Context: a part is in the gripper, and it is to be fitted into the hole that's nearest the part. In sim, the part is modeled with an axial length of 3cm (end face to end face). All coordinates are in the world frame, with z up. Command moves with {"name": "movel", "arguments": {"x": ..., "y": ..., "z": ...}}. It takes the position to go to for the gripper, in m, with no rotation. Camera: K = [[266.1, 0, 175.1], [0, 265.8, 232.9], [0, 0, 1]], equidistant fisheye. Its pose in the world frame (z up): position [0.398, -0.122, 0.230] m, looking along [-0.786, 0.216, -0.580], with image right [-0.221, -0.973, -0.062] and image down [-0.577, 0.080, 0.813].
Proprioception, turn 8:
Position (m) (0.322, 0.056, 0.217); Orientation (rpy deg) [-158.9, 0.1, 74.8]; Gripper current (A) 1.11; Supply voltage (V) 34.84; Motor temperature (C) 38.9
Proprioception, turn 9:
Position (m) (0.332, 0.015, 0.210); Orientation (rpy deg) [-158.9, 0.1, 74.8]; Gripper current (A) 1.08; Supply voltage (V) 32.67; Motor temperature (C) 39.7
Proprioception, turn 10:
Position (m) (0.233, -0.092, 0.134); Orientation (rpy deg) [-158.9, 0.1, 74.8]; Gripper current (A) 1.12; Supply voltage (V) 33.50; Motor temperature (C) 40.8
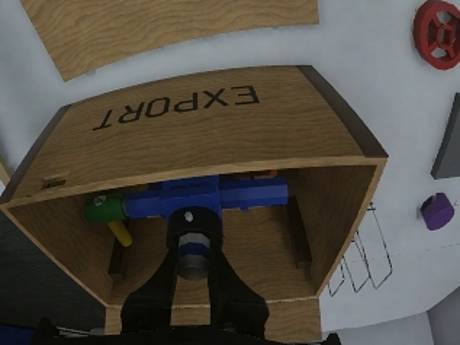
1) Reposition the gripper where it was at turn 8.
{"name": "movel", "arguments": {"x": 0.322, "y": 0.056, "z": 0.217}}
